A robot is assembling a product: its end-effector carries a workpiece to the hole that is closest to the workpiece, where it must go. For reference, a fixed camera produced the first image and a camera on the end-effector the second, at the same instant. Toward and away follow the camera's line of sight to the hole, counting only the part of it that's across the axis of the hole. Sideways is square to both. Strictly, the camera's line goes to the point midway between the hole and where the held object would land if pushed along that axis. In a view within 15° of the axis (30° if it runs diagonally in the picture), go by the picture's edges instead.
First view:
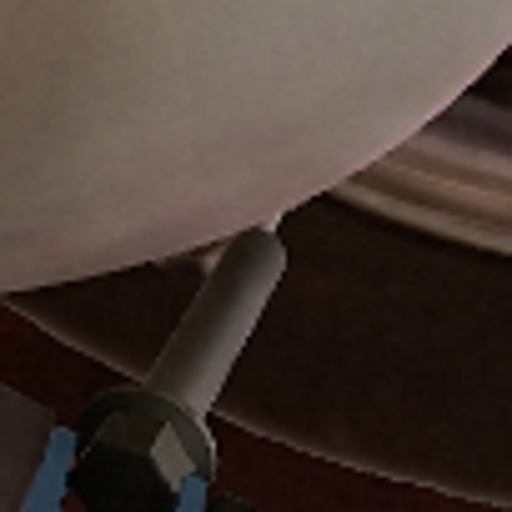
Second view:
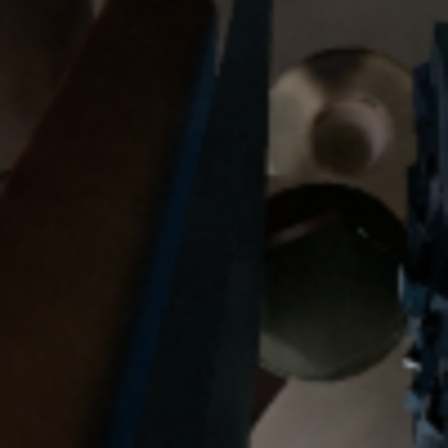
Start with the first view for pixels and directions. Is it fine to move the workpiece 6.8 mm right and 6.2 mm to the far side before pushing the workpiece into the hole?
No. That move goes the wrong way. Swing the workpiece's back end 5 deg right and 10 deg to the far side, pivoting on its leading end. Shift the workpiece 6.8 mm left and 6.2 mm to the far side. Then push it straight in.
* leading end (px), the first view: [258, 251]
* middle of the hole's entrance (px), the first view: [194, 231]
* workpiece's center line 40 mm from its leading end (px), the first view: [120, 491]
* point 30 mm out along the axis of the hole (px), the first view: [101, 436]
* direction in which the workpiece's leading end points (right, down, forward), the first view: [0.21, -0.36, 0.91]
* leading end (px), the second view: [271, 210]
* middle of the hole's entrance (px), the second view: [349, 135]
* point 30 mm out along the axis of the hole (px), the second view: [367, 99]
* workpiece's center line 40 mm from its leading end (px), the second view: [332, 299]
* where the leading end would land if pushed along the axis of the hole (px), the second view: [271, 213]
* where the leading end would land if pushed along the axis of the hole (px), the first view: [273, 215]
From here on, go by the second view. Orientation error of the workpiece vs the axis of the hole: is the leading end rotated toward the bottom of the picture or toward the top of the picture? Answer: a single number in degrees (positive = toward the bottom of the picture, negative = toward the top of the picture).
-9
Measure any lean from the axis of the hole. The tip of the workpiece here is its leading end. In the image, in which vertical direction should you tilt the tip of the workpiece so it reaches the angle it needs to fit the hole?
Down
